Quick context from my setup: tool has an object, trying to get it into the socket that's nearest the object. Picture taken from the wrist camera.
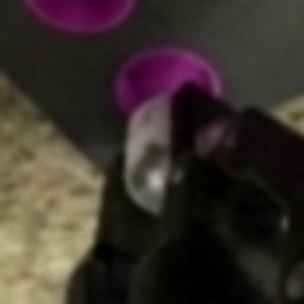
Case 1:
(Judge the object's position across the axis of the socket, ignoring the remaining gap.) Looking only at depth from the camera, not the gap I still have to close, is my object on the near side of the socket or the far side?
It's on the far side.
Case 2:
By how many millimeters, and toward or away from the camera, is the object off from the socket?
2.6 mm away from the camera.
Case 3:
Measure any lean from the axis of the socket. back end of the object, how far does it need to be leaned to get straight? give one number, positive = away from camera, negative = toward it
+5°
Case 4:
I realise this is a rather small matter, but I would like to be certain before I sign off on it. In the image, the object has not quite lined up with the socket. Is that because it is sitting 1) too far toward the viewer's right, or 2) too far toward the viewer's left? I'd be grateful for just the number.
1
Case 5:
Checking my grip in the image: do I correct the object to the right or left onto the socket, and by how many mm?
Left, 3.5 mm
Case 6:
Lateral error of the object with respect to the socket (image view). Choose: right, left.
Right
